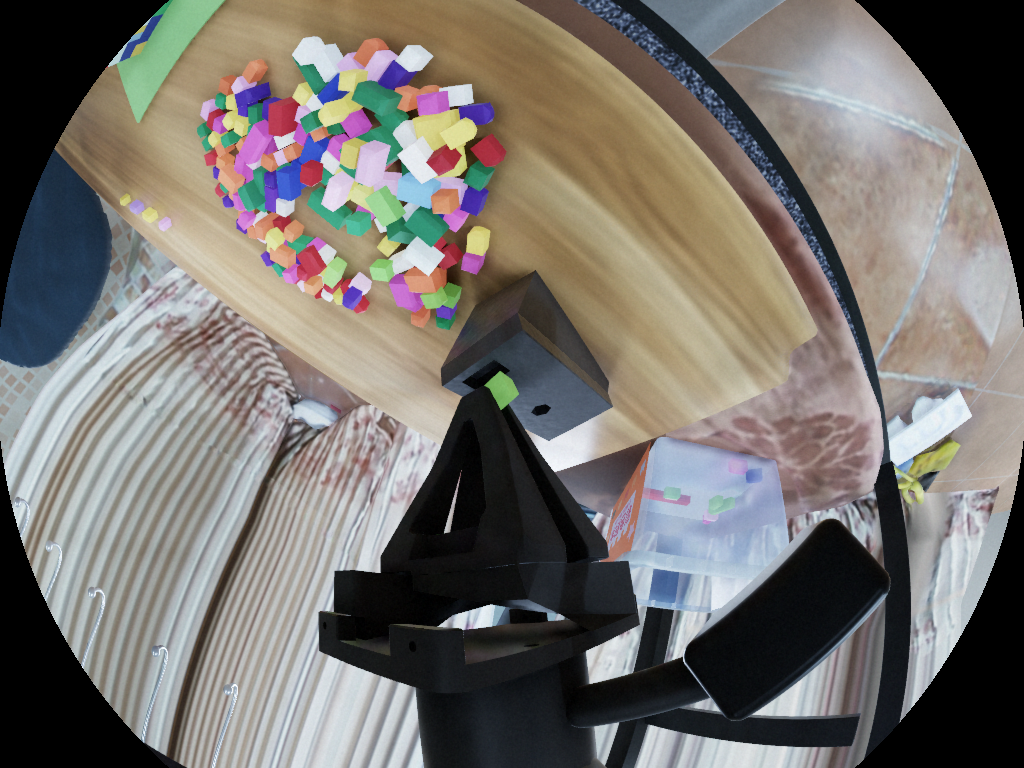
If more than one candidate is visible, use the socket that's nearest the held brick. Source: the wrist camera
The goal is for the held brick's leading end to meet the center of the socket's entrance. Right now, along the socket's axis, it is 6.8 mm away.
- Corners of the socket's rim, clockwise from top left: (461, 382), (494, 359), (510, 370), (478, 391)
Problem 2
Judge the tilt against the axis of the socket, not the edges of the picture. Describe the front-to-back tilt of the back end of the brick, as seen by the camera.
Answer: Leaning toward the camera
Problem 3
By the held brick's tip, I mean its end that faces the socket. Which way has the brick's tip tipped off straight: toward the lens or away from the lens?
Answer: Away from the lens, by 10.3°.
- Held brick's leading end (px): (492, 387)
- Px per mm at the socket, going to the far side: 1.4
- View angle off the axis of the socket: 51.2°
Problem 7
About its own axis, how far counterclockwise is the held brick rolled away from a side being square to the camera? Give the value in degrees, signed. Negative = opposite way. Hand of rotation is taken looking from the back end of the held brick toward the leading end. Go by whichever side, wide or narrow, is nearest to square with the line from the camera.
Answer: 25.8
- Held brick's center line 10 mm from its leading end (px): (499, 403)
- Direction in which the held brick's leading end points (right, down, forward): [-0.31, -0.63, 0.71]
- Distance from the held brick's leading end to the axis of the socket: 2 mm
